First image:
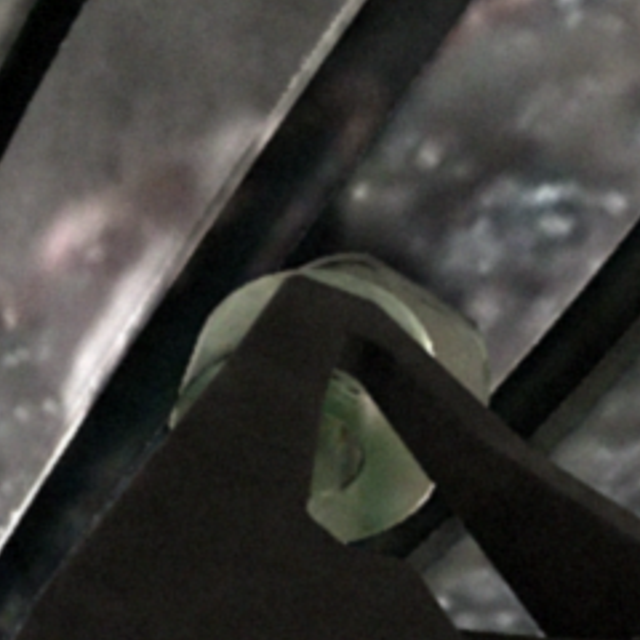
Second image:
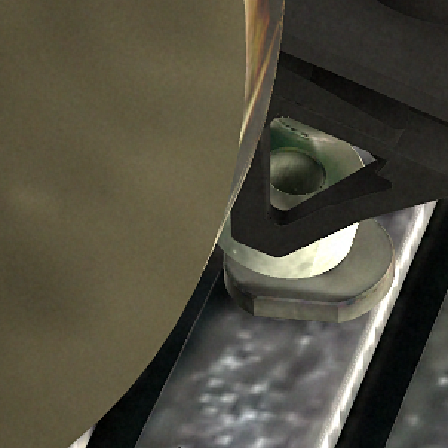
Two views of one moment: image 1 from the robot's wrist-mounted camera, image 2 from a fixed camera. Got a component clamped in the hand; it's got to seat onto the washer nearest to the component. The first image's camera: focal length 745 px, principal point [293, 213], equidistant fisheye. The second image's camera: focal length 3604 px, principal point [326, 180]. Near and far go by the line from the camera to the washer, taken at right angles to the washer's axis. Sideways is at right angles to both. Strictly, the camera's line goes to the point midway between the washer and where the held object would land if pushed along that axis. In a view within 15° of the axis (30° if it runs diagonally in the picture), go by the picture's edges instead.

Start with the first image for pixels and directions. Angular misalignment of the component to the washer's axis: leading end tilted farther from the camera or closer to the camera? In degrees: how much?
Closer, 8.1 degrees

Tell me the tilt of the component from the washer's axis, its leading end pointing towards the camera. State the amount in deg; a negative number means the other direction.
8.1

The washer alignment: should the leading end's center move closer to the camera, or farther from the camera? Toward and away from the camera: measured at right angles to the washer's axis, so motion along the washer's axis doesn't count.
Farther

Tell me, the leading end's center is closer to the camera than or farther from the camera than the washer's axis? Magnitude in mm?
Closer, 2 mm

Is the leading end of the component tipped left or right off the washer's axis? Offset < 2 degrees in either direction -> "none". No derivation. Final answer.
Left

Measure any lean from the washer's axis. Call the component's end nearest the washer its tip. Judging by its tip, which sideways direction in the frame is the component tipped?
Left
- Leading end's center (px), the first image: [314, 374]
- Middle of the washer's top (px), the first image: [359, 386]
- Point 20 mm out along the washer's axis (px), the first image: [336, 436]
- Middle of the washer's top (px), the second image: [309, 253]
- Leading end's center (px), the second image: [279, 223]
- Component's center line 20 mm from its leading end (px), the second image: [293, 172]
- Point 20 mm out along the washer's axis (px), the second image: [306, 194]
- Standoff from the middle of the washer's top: 8 mm
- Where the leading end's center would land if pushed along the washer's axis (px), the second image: [280, 247]
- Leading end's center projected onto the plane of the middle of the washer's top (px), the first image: [325, 356]
